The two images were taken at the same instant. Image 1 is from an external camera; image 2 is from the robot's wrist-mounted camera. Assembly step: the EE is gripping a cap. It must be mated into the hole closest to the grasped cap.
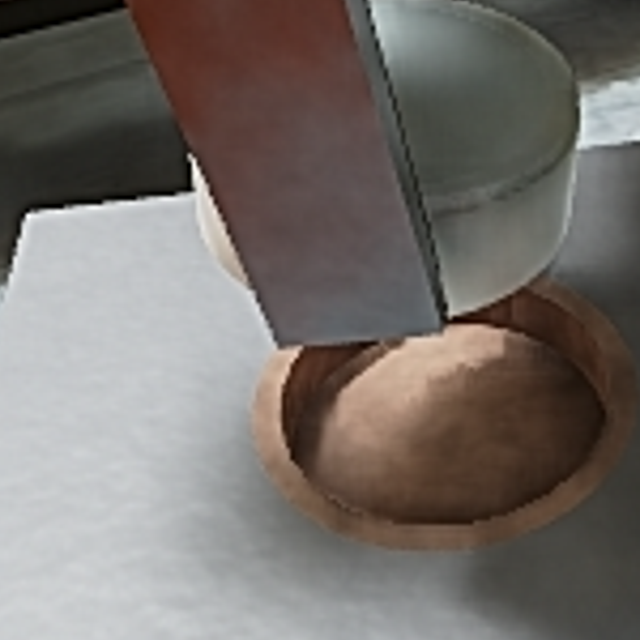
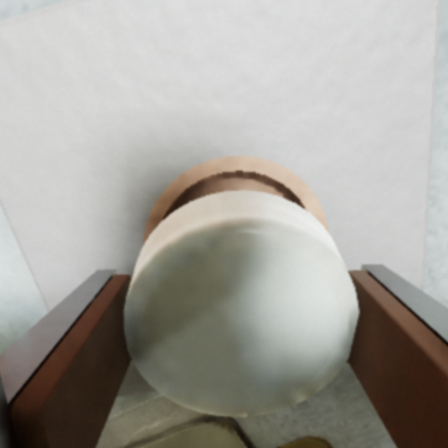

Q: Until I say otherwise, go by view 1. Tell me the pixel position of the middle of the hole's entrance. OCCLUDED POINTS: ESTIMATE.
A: (445, 389)
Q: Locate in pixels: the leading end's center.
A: (386, 202)
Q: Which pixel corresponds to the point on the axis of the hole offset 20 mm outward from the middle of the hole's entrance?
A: (432, 275)
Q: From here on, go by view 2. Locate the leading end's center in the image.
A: (235, 291)
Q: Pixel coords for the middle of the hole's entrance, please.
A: (234, 255)
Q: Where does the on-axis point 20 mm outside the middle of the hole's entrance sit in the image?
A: (237, 286)
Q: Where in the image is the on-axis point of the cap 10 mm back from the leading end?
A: (237, 319)
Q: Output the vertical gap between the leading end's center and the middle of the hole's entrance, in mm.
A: 31.8
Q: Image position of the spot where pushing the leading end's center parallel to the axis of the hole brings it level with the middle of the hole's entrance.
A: (232, 240)
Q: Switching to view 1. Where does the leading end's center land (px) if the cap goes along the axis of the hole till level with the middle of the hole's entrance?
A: (413, 393)
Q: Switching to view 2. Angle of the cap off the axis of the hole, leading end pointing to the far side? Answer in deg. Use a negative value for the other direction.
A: -6
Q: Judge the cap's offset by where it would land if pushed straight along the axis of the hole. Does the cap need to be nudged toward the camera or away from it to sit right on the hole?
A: Away from it
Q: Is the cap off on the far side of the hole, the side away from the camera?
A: No
